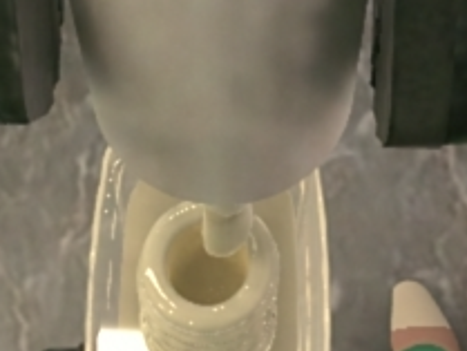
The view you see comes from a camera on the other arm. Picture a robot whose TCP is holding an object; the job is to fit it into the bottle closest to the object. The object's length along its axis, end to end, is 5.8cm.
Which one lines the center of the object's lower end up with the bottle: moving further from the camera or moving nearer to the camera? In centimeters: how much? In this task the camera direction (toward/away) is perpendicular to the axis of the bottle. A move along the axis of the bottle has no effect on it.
Nearer, 0.1 cm
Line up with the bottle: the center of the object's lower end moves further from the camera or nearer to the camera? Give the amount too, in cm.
Nearer, 0.1 cm
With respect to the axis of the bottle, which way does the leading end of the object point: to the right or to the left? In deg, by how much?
0 degrees
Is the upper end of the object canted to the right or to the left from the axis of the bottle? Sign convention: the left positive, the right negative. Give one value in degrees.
0
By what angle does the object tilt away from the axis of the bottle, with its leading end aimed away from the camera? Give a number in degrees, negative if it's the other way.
-1
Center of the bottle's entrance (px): [207, 262]
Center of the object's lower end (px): [228, 243]
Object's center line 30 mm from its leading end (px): [221, 61]
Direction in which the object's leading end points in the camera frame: [0.01, 0.26, 0.97]
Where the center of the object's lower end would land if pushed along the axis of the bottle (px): [228, 249]
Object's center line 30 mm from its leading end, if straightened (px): [226, 73]
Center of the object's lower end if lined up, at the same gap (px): [207, 256]
